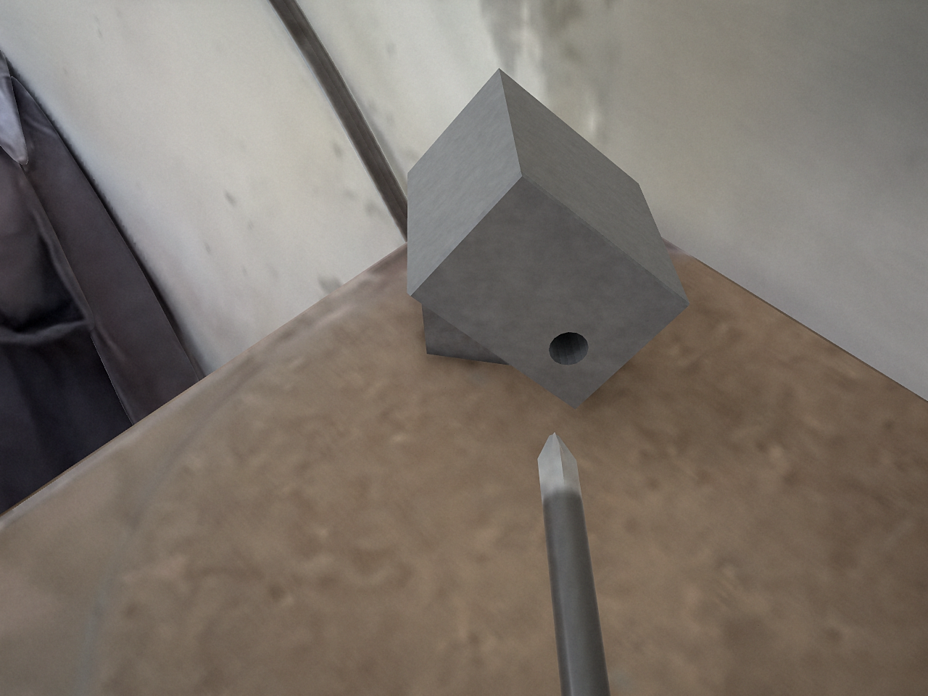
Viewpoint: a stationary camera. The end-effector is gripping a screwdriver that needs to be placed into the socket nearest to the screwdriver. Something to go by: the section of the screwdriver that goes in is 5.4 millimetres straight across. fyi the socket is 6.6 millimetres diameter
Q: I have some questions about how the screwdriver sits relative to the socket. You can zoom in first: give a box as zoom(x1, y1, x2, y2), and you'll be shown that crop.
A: zoom(340, 250, 700, 610)
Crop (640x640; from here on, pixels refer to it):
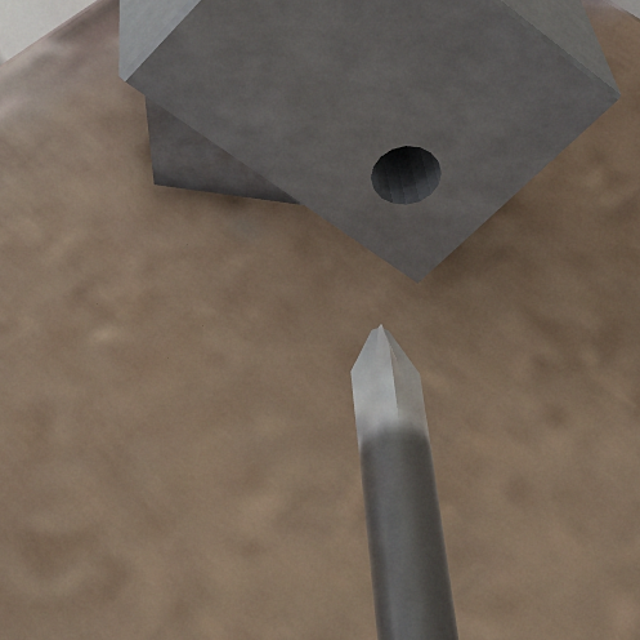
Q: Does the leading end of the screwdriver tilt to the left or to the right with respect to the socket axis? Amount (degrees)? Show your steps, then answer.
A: Leading end at (380, 330)
30 mm back along its center line: (415, 625)
If it were straight, that would be at (431, 612)
The difference has a component of 18.4 px to the left
At about 15.06 px/mm, that's 18.4 / 15.06 = 1.2 mm
Its back end leans asin(1.2 / 30) = 2° that way, so its leading end points to the right
Final answer: 2° right
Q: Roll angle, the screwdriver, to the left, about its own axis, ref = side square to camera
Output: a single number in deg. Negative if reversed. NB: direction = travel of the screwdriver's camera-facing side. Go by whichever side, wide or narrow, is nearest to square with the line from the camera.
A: 35
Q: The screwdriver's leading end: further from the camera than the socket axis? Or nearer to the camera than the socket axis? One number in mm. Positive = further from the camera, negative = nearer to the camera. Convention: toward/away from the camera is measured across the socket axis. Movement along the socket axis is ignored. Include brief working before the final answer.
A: Leading end at (380, 330), socket at (406, 175)
Gap along the axis ≈ 27.0 mm
Pushed straight in, it lands at (346, 146)
Its miss has a component of 40.4 px nearer to the camera
Scale that way ≈ 9.01 px/mm
Offset = 40.4 / 9.01 = 4.5 mm
Final answer: -4.5
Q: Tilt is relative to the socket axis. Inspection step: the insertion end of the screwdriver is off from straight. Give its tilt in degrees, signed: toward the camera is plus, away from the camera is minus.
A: 2°
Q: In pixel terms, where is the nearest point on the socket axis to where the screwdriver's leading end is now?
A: (447, 361)
